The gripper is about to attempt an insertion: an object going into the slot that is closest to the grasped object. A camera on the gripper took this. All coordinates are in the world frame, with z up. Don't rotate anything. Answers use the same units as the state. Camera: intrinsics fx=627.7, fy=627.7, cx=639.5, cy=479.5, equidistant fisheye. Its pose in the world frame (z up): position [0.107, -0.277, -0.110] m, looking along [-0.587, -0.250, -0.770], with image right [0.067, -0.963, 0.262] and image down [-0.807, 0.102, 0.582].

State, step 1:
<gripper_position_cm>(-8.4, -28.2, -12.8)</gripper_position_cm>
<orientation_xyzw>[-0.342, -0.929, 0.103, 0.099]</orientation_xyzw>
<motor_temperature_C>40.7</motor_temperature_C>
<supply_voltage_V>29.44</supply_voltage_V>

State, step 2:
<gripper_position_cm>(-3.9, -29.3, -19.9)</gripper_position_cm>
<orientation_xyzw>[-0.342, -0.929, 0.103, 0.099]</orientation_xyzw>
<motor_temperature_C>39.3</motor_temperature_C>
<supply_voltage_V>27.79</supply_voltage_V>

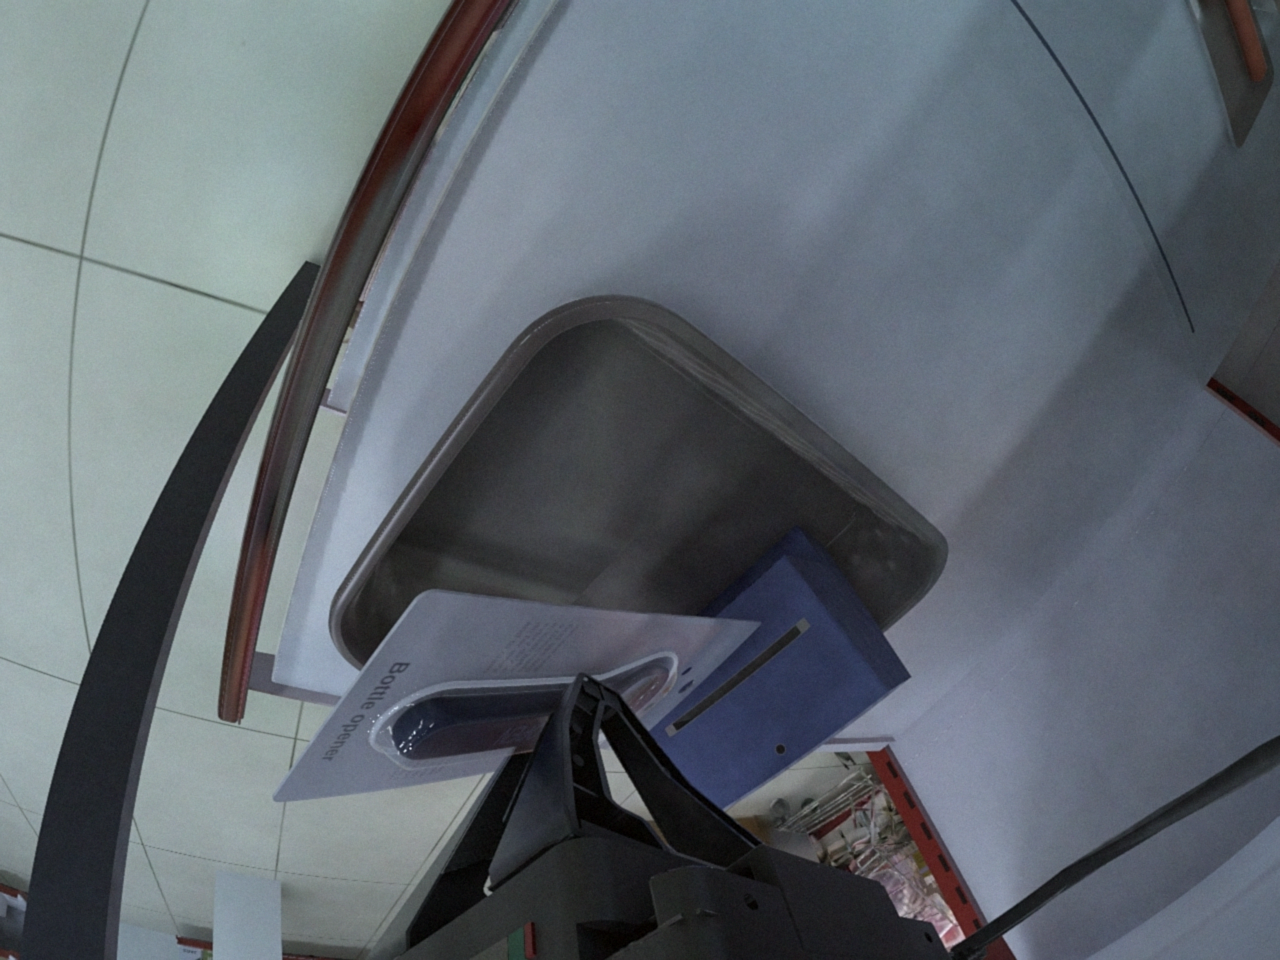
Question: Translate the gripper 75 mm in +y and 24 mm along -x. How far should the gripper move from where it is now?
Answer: (-2.4, 7.5, 0.0)

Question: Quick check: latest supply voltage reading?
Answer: 27.79 V

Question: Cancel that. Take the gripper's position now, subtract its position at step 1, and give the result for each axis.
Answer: (4.5, -1.1, -7.1)

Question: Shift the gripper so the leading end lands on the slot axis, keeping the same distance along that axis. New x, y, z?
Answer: (-4.0, -29.3, -19.7)
